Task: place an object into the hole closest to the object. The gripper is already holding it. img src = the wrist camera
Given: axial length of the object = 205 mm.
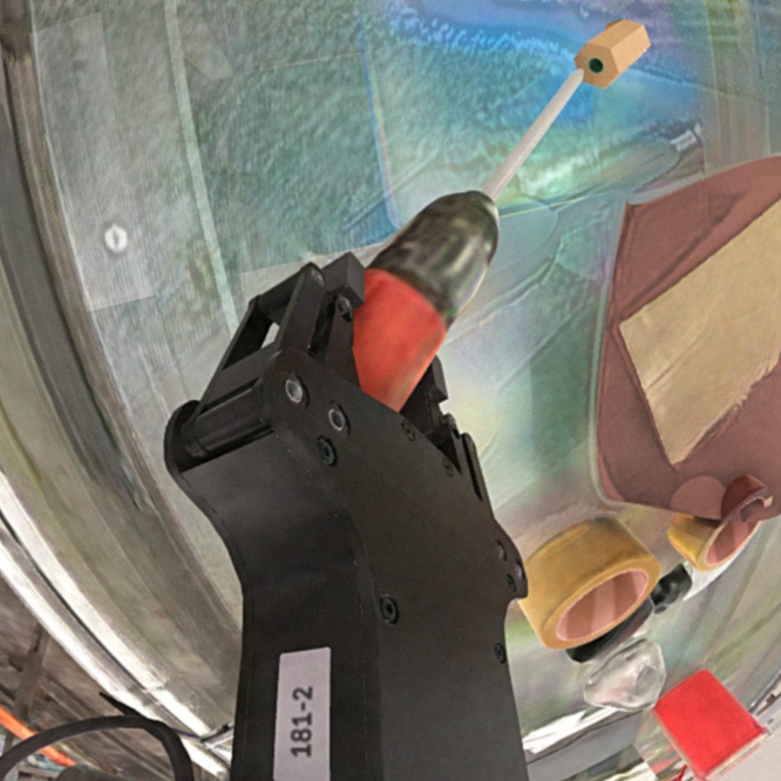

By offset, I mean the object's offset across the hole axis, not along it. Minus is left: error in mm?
-5.4 mm
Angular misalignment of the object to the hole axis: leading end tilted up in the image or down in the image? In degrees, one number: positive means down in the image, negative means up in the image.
-12
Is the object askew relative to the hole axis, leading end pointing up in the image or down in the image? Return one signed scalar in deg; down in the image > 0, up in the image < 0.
-12
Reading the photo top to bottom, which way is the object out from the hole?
Toward the bottom
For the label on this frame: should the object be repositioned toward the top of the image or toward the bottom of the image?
Top
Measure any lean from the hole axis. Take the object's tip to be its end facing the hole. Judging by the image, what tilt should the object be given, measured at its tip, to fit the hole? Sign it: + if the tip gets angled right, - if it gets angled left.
4°
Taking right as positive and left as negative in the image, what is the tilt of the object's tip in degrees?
-4°
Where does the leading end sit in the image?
[581, 70]
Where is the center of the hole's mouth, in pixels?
[595, 65]
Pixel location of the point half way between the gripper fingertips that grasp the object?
[375, 330]
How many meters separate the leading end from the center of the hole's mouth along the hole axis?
0.0024 m
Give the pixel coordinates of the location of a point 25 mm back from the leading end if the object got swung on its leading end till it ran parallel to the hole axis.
[559, 86]
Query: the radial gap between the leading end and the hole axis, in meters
0.0065
